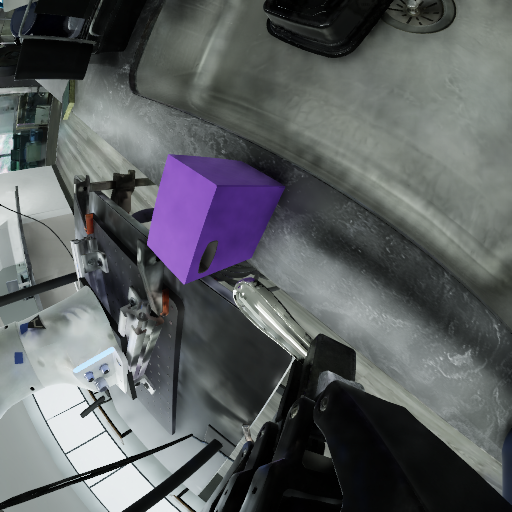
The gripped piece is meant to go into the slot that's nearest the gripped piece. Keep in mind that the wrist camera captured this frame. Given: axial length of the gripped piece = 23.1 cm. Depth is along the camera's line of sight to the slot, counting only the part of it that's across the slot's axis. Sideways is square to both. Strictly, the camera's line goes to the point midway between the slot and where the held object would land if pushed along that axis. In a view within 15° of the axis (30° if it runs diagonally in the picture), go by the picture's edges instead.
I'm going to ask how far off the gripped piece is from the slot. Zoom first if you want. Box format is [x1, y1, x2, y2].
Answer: [190, 220, 360, 390]
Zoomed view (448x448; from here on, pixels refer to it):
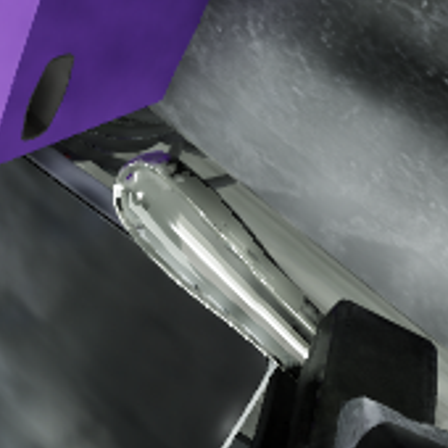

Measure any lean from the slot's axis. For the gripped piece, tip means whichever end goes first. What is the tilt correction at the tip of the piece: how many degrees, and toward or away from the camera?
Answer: 4° toward the camera

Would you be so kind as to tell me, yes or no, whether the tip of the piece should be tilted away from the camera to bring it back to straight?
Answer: No

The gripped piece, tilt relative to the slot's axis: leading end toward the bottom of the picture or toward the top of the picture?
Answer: up

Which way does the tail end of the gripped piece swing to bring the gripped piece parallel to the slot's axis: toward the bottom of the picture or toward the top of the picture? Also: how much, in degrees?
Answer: 4 deg up

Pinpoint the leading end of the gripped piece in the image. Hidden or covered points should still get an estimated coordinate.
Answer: [126, 169]

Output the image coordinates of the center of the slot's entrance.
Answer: [47, 98]

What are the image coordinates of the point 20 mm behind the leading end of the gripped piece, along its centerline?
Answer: [192, 235]

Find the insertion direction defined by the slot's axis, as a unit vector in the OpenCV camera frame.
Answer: [-0.73, -0.58, 0.36]

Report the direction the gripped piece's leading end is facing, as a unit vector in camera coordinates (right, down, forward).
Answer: [-0.67, -0.61, 0.43]

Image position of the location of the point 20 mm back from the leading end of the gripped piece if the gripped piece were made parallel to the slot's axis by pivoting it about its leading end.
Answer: [199, 231]

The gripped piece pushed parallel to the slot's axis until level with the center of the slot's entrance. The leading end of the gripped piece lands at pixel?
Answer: [46, 98]
